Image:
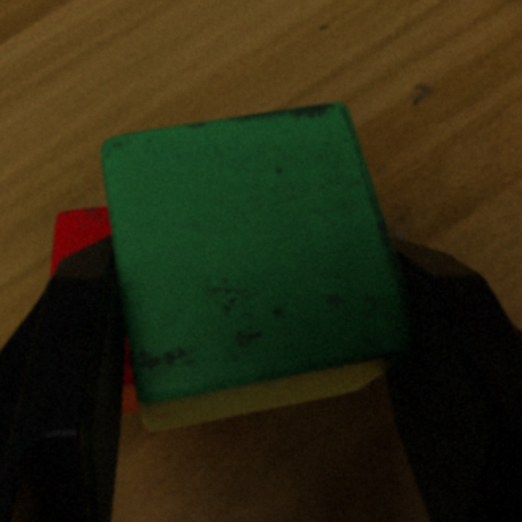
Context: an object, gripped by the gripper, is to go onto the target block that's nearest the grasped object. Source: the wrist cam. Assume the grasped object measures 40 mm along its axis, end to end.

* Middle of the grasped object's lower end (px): [231, 305]
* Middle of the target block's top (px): [133, 286]
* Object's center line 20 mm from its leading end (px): [241, 275]
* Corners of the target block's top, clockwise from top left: [53, 209], [224, 192], [229, 379], [36, 388]
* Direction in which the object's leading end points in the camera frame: [-0.04, 0.44, 0.90]
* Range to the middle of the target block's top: 15.9 cm
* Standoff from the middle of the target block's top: 7.7 mm
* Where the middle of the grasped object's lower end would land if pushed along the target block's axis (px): [238, 315]

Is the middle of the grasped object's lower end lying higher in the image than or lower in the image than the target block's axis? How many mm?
7.5 mm lower

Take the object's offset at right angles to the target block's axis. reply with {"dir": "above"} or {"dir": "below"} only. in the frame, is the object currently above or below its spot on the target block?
{"dir": "below"}

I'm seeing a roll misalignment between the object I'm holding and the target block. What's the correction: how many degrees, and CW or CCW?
10° CW

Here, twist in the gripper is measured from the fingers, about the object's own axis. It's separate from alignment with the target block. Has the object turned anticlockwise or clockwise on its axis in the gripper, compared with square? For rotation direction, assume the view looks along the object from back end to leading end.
Anticlockwise

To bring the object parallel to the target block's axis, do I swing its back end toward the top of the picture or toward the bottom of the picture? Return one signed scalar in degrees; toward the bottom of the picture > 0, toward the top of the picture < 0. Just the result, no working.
-1

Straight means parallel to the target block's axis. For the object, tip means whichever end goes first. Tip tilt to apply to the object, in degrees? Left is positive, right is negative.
-15°

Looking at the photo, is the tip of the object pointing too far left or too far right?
It's pointing too far left.
